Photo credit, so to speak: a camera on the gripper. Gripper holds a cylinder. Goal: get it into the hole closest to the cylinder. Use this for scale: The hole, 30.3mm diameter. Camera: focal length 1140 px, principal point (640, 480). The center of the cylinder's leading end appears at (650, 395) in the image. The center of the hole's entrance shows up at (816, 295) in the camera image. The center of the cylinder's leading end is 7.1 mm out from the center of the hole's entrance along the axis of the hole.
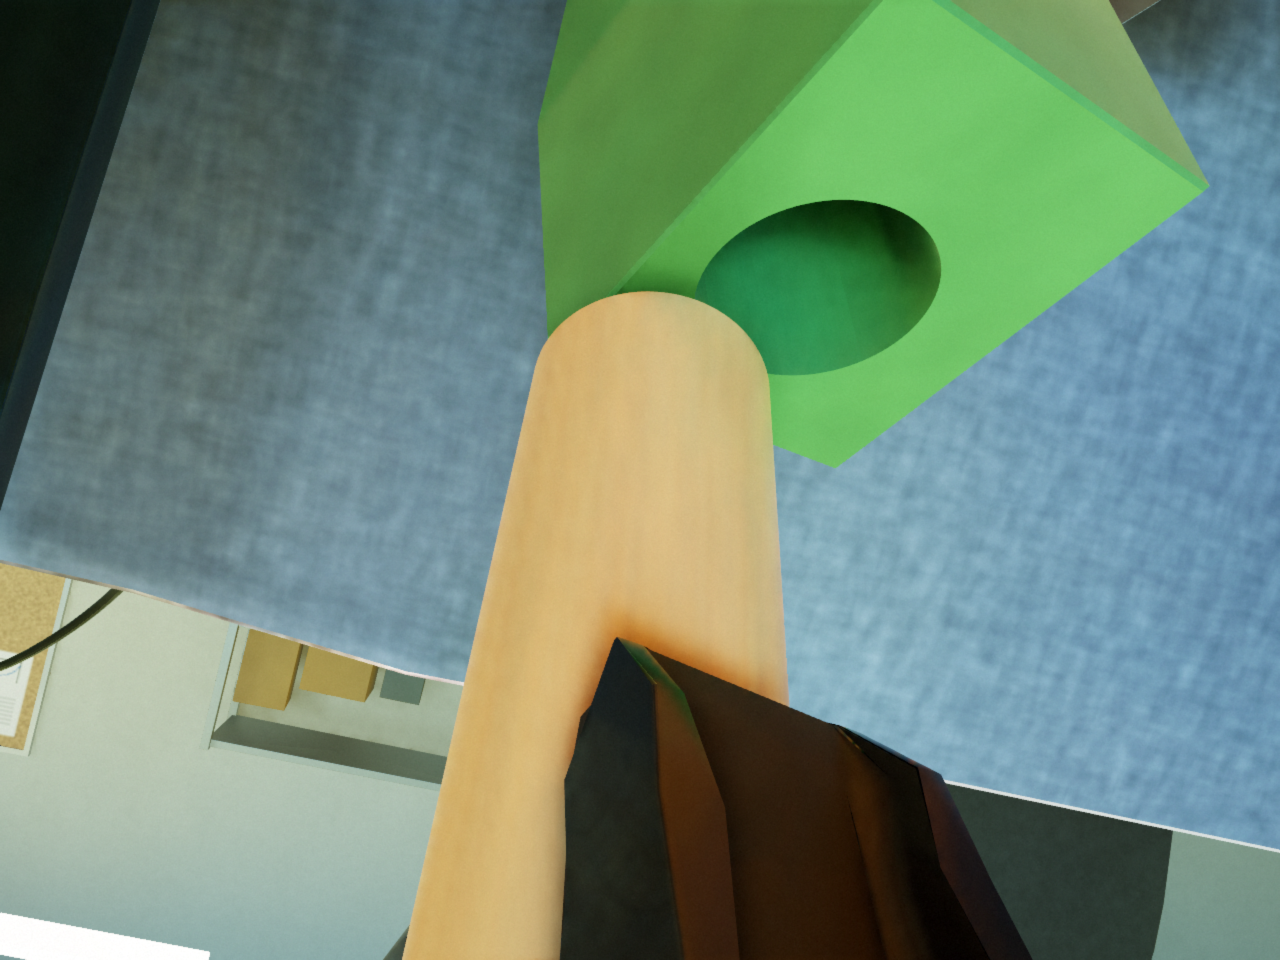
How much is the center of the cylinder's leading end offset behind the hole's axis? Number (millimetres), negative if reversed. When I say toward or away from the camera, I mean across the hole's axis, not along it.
5
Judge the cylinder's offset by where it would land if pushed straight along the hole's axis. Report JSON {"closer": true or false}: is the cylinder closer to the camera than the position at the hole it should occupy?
{"closer": false}
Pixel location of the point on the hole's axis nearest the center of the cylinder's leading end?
(826, 338)
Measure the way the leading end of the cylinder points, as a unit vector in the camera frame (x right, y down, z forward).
[0.05, -0.63, 0.78]
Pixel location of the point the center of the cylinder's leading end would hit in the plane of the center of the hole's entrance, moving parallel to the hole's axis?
(645, 351)
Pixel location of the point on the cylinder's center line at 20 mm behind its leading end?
(642, 498)
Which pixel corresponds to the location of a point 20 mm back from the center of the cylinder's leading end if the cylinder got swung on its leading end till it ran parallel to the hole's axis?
(665, 530)
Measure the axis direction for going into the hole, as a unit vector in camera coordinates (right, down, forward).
[-0.08, -0.82, 0.57]
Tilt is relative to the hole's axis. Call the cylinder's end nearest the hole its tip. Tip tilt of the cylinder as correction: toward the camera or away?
As correction, the tip should be tilted 17° toward the camera.
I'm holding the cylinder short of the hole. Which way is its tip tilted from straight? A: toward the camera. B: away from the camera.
B
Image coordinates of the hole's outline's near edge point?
(810, 203)
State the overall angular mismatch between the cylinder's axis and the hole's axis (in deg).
18
